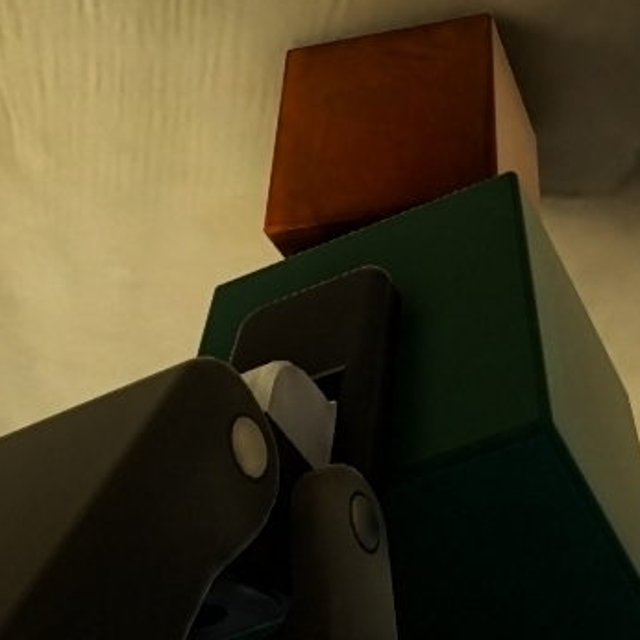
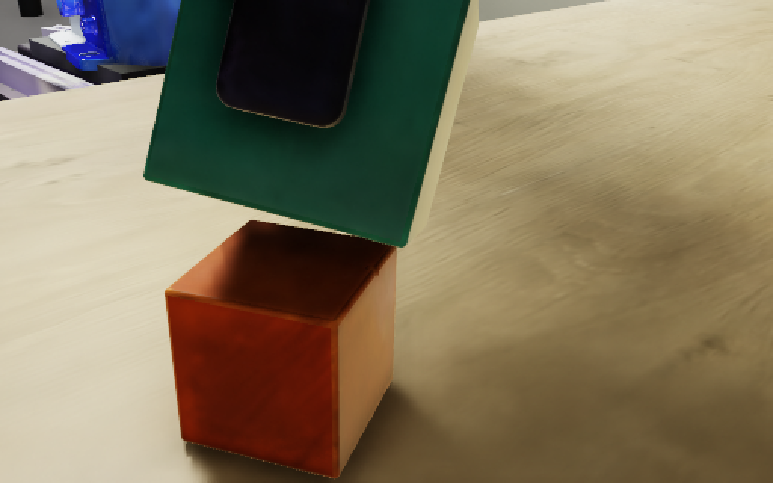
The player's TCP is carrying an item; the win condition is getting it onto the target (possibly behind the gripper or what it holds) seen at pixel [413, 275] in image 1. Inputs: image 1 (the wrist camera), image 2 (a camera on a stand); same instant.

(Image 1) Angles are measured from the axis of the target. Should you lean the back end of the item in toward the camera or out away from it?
away
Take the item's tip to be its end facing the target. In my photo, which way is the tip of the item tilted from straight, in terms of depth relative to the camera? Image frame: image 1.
Away from the camera
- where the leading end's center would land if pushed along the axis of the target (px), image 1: [431, 268]
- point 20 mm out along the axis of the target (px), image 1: [409, 386]
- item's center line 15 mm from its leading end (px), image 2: [319, 138]
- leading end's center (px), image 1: [430, 342]
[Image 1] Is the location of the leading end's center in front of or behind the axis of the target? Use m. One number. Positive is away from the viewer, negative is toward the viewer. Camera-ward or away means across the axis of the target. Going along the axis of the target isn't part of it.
-0.0023
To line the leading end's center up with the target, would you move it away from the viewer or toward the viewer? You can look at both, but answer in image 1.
away
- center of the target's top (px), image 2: [287, 263]
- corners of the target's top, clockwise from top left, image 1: [258, 232], [497, 196], [548, 312], [344, 339]
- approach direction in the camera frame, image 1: [-0.01, -0.78, 0.62]
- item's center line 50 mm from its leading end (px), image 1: [430, 627]
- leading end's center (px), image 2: [302, 207]
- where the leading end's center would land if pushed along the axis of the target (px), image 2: [304, 263]
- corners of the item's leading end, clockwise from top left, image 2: [139, 179], [229, 177], [425, 228], [405, 250]
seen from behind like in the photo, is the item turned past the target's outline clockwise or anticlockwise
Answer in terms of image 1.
anticlockwise
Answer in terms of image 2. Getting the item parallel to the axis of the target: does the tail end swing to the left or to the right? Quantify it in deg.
left, 16 degrees
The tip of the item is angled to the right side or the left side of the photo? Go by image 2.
It is angled to the left side.
